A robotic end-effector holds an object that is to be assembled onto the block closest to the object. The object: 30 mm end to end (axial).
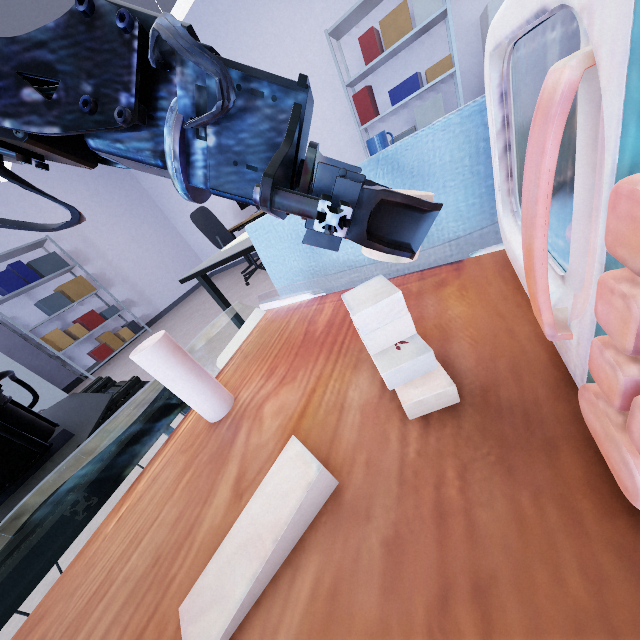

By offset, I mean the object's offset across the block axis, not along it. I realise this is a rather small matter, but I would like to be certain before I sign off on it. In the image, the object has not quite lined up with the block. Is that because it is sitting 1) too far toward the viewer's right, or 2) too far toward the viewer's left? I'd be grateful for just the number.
1

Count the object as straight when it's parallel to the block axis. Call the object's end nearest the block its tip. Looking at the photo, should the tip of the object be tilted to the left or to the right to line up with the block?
To the right.

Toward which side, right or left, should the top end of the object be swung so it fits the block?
left
